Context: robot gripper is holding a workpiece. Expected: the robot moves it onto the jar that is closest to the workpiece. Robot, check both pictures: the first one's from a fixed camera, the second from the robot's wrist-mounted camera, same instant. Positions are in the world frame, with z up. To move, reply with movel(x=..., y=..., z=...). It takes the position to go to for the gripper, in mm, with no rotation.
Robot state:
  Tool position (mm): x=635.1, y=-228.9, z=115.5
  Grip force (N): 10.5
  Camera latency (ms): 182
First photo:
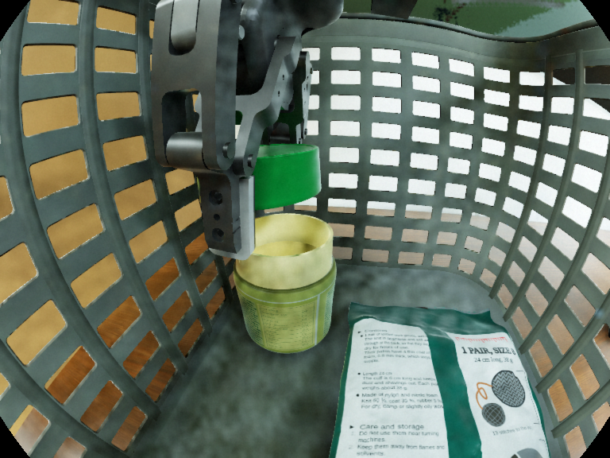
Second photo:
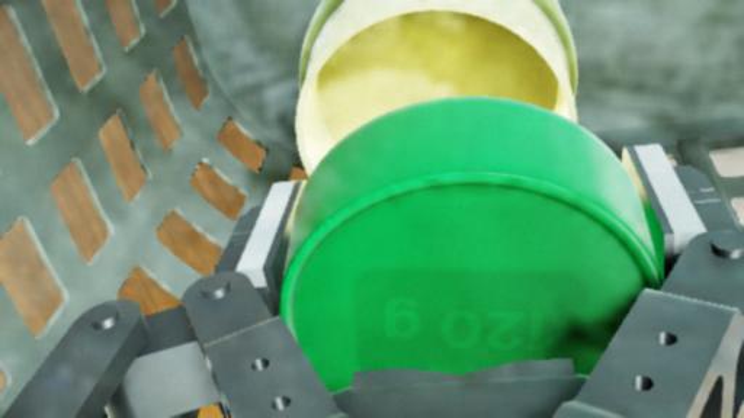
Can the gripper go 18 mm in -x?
movel(x=617.1, y=-228.9, z=115.5)
